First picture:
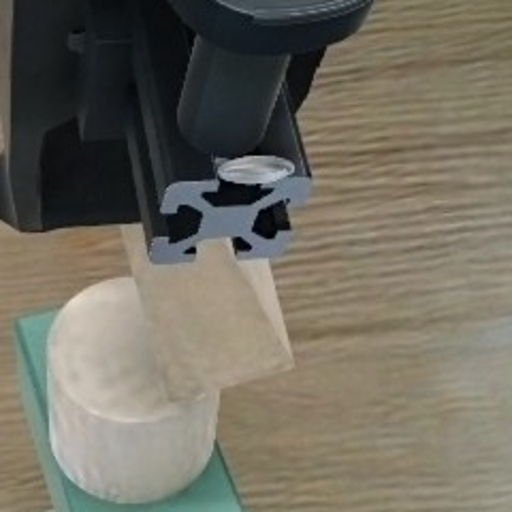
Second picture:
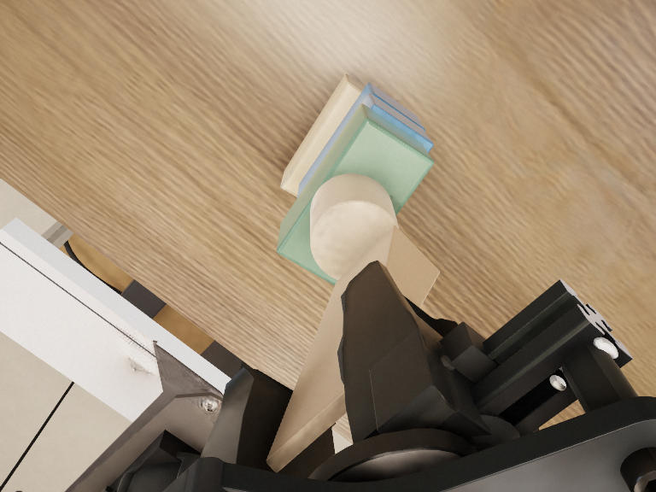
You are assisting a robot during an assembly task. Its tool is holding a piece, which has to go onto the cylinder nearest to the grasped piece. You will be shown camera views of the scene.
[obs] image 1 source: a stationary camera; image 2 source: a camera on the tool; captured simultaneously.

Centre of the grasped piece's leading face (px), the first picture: [211, 315]
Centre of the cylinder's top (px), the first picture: [134, 344]
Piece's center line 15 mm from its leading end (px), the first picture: [192, 271]
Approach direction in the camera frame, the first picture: [0.09, 0.55, 0.83]
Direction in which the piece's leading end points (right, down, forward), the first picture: [0.35, 0.45, 0.82]
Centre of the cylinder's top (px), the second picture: [356, 243]
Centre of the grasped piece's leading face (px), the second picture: [385, 274]
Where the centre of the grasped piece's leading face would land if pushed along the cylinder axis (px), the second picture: [383, 266]
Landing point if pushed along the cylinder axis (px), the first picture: [208, 335]

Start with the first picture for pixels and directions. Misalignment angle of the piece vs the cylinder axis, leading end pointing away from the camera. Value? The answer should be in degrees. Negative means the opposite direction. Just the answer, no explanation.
7

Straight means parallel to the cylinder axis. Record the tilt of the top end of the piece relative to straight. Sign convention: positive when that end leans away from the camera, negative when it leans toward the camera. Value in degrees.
-7°

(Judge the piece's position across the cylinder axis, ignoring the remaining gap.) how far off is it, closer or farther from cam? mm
farther, 3 mm

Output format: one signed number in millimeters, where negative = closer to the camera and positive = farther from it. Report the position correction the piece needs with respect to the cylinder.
-3

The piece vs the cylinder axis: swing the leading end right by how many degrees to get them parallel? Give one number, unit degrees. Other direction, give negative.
-14

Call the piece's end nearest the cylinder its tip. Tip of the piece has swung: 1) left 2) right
2
